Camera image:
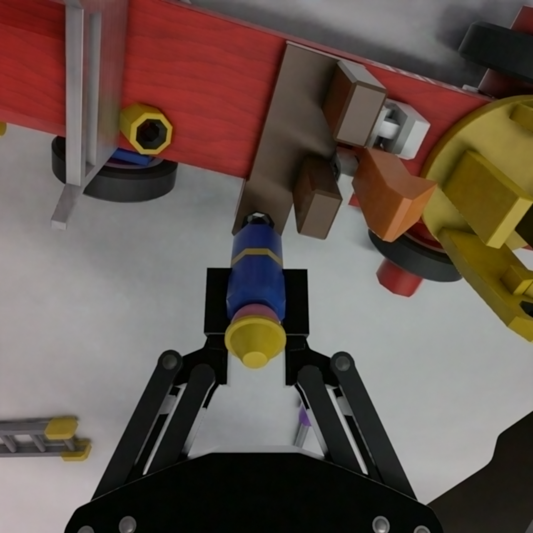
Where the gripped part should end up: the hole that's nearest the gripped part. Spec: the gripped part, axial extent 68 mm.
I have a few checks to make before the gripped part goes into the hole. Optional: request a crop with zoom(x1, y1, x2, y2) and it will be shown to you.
zoom(200, 170, 310, 280)
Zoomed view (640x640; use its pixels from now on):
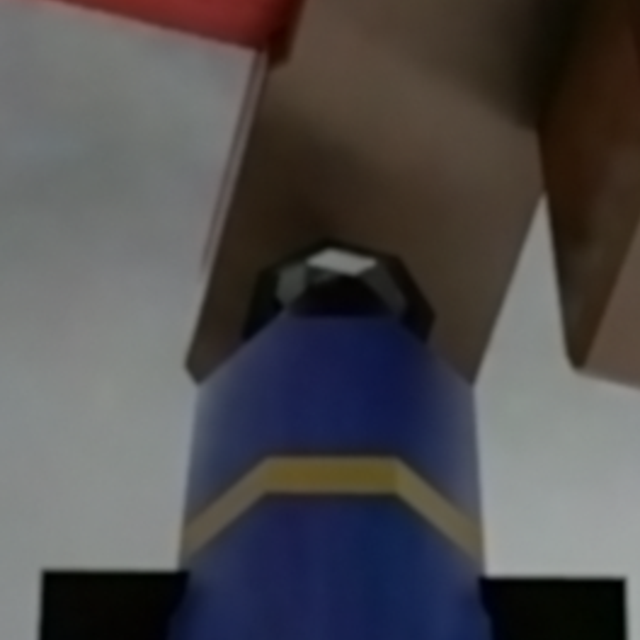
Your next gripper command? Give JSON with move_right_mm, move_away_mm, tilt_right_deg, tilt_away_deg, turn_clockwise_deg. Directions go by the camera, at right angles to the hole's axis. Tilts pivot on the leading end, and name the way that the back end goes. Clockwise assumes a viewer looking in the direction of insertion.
{"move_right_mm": 0.0, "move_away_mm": 3.2, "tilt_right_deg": 0, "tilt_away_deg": 0, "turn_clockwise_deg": 0}
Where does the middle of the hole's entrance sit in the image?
[338, 325]
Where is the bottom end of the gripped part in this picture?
[339, 300]
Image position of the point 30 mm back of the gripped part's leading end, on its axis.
[332, 574]
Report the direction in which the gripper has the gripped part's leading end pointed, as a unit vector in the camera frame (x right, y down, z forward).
[0.00, -0.58, 0.82]
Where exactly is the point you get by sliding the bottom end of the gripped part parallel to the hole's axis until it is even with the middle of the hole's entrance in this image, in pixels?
[339, 282]
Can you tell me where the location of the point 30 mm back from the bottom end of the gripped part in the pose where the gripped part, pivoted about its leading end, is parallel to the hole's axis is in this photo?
[330, 575]
